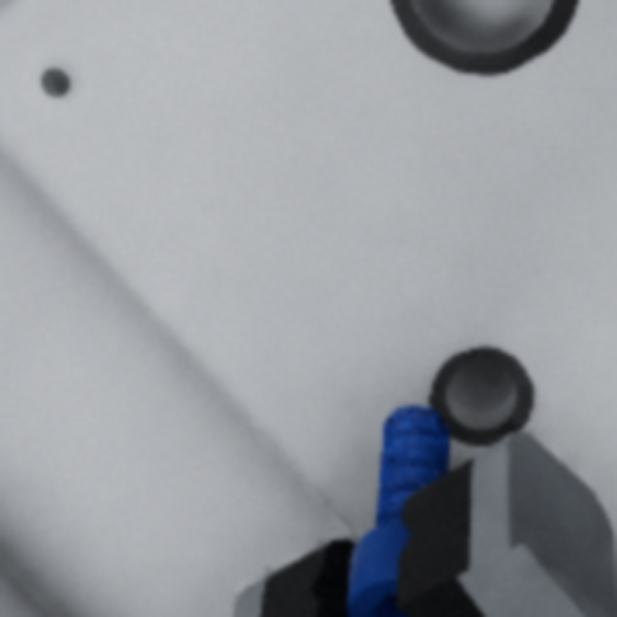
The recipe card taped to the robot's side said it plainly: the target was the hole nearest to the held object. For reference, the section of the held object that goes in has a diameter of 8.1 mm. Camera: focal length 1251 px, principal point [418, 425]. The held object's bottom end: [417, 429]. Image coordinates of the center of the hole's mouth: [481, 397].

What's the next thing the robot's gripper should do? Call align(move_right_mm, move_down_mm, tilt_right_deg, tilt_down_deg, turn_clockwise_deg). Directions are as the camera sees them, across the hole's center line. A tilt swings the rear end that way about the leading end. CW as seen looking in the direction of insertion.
align(7.9, -3.1, 0, -28, 0)
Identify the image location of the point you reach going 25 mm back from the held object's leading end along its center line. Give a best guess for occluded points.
[407, 590]
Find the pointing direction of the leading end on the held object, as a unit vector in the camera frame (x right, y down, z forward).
[0.04, -0.69, 0.72]
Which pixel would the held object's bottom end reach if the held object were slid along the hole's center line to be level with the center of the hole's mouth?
[418, 421]
